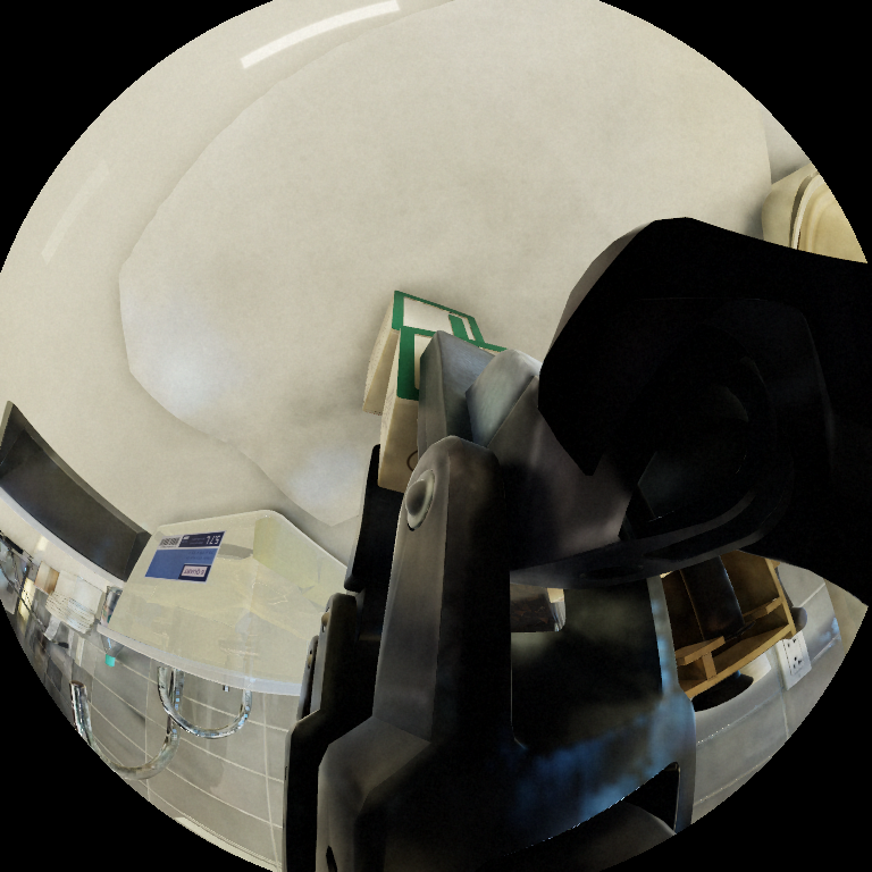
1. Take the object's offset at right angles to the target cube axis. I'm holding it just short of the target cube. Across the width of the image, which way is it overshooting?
To the right.

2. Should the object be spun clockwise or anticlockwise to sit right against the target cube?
clockwise

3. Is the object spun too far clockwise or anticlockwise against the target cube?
anticlockwise

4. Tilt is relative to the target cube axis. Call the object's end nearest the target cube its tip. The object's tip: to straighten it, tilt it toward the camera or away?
Toward, by 2°.

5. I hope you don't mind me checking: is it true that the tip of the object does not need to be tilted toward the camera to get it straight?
No

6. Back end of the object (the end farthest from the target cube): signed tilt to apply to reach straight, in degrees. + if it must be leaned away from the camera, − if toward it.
2°

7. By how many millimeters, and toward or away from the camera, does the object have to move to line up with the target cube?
2.6 mm away from the camera.
